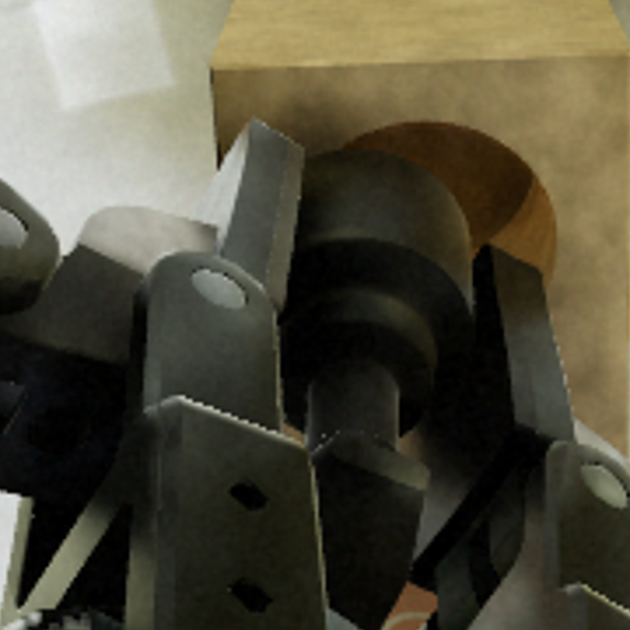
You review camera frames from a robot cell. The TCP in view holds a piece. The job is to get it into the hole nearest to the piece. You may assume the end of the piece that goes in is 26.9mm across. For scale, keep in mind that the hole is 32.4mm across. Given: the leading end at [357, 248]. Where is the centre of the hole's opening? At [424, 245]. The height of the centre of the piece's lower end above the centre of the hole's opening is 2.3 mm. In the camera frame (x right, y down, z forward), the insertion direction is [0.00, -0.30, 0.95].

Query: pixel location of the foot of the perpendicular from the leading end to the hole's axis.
[424, 253]
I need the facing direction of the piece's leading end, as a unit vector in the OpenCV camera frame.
[0.00, -0.35, 0.94]
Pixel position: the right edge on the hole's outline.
[558, 247]
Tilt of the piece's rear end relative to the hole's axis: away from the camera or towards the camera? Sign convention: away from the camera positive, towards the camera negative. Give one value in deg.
3
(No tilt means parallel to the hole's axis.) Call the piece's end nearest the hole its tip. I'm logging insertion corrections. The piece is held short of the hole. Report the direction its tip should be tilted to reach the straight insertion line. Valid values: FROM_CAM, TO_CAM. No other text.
FROM_CAM
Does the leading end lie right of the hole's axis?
no
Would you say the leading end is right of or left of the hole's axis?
left
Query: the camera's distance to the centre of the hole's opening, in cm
18.4 cm
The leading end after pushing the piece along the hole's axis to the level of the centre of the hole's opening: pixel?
[358, 240]
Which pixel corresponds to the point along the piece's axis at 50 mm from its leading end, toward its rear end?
[340, 516]
